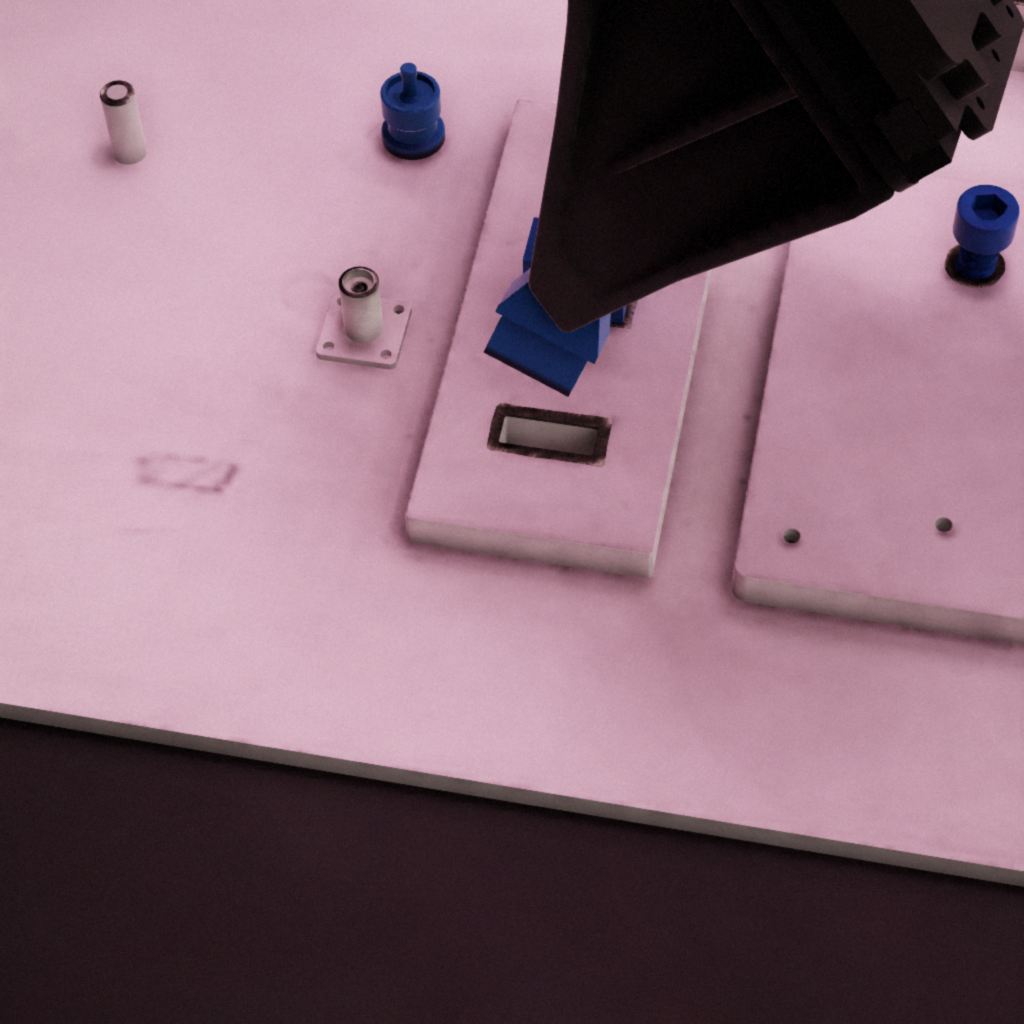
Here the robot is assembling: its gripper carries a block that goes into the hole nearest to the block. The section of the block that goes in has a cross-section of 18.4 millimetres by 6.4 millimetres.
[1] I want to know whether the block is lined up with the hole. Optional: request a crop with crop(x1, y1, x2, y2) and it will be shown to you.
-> crop(400, 220, 670, 490)
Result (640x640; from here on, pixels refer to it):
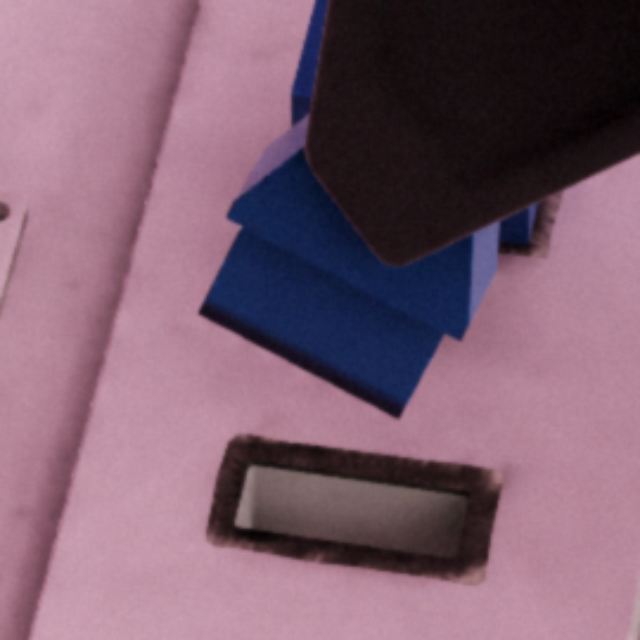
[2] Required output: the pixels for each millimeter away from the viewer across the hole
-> 9.4
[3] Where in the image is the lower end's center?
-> [309, 347]
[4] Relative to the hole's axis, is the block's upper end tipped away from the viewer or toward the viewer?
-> Away
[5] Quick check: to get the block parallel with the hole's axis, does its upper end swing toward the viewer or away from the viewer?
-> Toward
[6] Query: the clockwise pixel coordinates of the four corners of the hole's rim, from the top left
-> [248, 458], [472, 490], [456, 559], [231, 526]
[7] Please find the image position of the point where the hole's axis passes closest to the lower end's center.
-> [349, 339]
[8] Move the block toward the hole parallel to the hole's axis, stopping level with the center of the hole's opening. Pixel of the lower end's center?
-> [312, 517]
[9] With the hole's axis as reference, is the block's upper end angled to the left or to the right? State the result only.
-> Right
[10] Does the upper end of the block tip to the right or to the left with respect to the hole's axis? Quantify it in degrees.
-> Right, 23°
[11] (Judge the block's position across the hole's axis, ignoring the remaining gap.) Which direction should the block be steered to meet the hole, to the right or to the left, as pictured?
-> It should be steered to the right.
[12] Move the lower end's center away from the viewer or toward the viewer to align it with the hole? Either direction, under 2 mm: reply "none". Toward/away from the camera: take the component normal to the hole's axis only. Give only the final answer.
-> none
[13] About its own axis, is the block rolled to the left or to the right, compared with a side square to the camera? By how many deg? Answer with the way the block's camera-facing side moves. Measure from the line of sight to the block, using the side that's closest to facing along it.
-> Left, 1°
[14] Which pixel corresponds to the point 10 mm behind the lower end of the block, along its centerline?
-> [356, 255]
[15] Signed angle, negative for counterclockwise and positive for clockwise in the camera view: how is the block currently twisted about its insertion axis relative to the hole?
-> 9°
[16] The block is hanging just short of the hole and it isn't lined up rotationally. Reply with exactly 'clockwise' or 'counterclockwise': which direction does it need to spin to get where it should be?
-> counterclockwise
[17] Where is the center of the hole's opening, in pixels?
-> [352, 508]
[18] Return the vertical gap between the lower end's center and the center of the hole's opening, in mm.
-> 23.2 mm
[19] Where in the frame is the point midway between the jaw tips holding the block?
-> [361, 176]
